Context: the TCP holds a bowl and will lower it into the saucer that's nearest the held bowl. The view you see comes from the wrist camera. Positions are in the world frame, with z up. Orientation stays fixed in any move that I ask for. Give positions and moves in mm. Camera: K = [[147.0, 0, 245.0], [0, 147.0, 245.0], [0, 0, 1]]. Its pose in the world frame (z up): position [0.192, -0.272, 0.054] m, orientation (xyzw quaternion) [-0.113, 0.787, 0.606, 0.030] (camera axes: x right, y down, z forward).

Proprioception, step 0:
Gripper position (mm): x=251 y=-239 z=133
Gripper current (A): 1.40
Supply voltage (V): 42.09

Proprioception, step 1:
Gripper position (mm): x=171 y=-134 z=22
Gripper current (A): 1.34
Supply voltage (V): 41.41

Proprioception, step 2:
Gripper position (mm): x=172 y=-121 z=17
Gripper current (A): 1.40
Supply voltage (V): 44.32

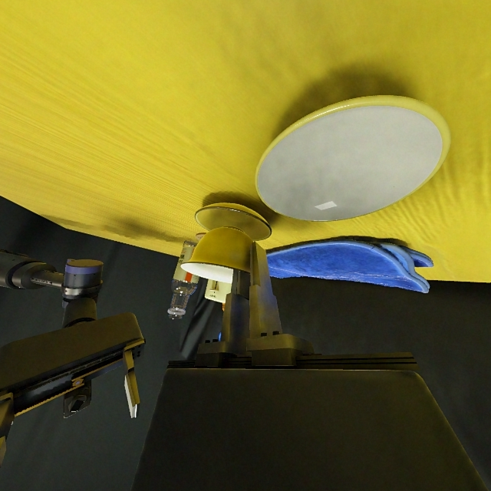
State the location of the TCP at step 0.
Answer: x=251 y=-239 z=133
